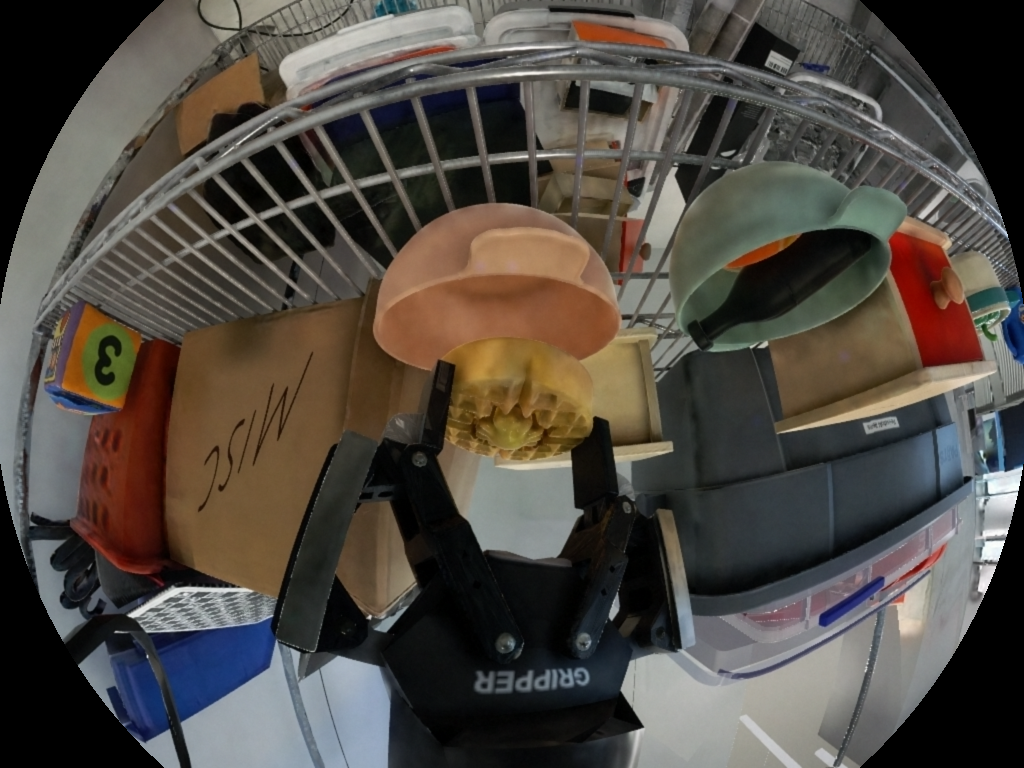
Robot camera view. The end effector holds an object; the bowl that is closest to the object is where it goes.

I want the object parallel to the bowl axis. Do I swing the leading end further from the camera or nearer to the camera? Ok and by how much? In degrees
Nearer, 20°
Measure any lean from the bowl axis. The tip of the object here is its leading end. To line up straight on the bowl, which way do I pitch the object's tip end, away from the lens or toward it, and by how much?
Toward the lens, 20°
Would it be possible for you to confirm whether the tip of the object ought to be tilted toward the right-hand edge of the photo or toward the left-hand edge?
It ought to be tilted toward the left-hand edge.
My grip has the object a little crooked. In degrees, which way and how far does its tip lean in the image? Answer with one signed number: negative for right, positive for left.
-7°
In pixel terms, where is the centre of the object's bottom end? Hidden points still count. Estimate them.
(513,387)
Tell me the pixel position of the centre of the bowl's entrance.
(498,340)
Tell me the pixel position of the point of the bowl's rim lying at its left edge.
(384,347)
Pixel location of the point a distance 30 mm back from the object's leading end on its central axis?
(507,445)
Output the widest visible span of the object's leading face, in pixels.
155 px
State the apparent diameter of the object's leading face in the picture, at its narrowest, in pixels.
90 px
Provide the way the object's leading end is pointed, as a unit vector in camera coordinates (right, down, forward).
[0.08, -0.81, 0.58]
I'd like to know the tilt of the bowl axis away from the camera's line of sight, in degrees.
67°
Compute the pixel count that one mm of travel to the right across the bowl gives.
2.1
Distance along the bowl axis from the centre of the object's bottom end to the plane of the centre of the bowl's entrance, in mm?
23.6 mm
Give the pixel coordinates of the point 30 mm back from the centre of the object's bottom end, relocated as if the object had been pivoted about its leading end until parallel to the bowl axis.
(516,451)
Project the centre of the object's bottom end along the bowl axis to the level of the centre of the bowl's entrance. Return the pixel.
(510,340)
